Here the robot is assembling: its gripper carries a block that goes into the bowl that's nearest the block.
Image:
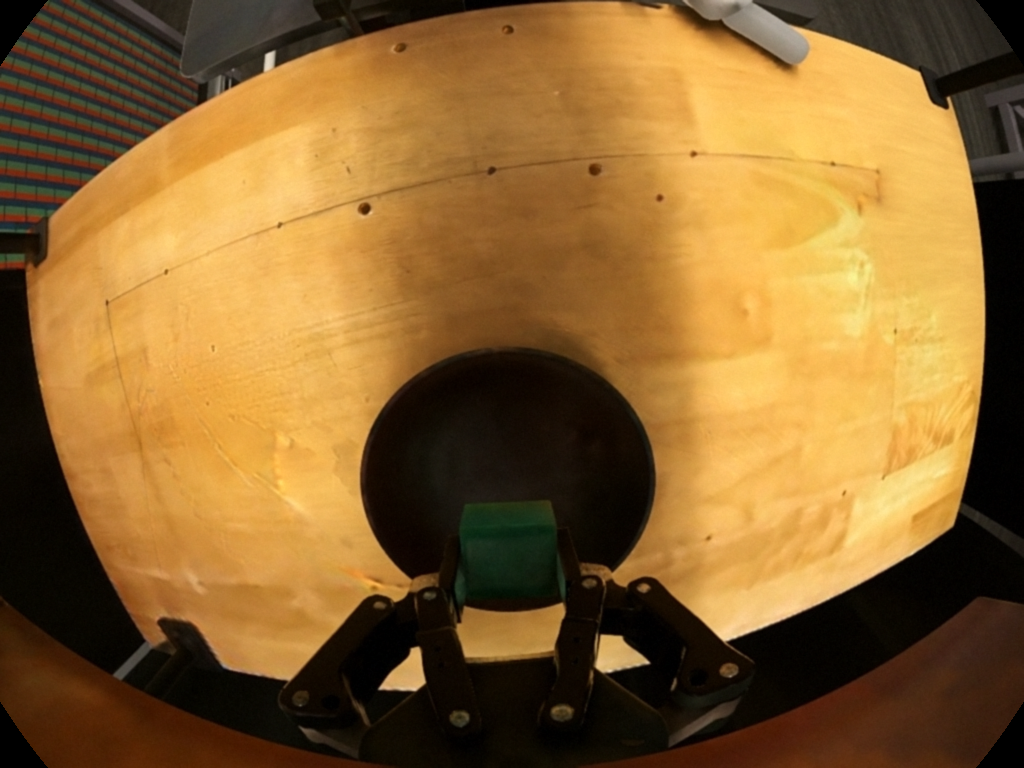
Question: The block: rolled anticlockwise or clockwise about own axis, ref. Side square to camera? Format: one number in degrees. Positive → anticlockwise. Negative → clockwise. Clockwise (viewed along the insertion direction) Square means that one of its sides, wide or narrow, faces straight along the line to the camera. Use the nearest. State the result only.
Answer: 2
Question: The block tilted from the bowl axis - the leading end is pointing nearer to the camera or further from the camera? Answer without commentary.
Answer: Further
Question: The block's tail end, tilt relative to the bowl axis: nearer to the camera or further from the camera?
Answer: Nearer
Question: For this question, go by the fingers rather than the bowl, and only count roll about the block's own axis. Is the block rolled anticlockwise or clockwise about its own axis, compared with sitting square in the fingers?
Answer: Clockwise
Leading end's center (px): [509, 537]
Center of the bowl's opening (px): [507, 500]
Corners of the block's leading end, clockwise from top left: [464, 502], [550, 498], [551, 567], [470, 571]
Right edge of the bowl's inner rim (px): [650, 497]
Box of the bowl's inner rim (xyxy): [365, 354, 650, 608]
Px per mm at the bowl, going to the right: 1.8
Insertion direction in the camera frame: [-0.01, -0.21, 0.98]
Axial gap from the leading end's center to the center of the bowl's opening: 36 mm
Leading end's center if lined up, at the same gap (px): [507, 535]
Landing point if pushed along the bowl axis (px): [509, 502]
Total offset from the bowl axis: 1 mm
